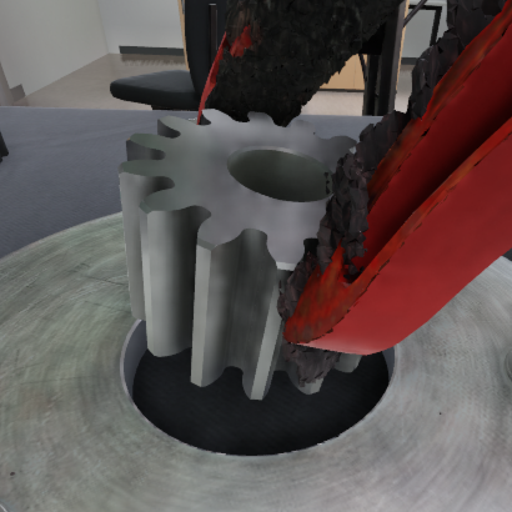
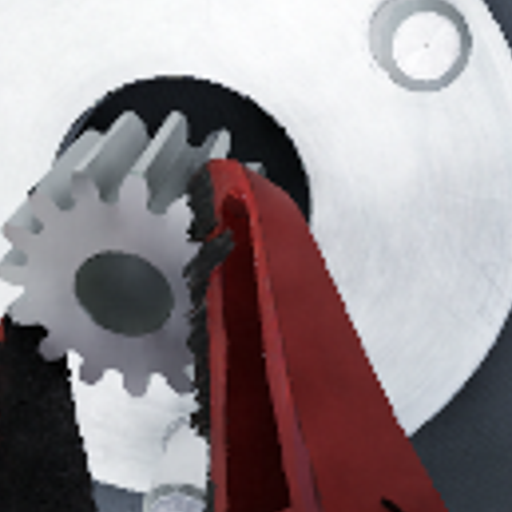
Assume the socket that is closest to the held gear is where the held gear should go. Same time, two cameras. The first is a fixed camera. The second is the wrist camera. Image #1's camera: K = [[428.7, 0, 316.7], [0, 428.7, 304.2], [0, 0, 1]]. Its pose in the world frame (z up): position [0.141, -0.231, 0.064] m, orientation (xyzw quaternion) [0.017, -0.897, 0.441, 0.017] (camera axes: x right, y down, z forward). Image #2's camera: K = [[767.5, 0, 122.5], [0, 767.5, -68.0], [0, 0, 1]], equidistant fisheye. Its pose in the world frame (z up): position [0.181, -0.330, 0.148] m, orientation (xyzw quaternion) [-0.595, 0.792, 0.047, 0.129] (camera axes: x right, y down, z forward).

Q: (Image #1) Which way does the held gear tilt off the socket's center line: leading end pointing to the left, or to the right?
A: Left
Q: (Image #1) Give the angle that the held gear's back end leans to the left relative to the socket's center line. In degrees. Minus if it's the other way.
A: -9
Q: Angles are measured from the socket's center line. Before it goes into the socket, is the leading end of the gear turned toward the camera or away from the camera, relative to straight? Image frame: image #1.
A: away
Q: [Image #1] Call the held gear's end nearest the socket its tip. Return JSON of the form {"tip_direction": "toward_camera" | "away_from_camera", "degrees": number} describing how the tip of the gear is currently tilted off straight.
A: {"tip_direction": "away_from_camera", "degrees": 7}
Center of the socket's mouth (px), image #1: (263, 337)
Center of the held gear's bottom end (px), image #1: (259, 300)
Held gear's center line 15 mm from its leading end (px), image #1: (272, 231)
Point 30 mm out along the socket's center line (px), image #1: (257, 189)
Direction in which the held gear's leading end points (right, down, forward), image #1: [-0.22, 0.71, 0.67]
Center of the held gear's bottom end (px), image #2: (164, 219)
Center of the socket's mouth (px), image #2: (176, 208)
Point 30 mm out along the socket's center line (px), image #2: (137, 259)
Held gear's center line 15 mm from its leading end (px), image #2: (141, 261)
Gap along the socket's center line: 9 mm
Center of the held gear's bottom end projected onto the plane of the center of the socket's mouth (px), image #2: (174, 206)
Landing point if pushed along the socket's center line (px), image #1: (261, 338)
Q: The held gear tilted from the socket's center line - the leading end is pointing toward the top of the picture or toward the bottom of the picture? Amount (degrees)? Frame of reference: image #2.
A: Up, 11°
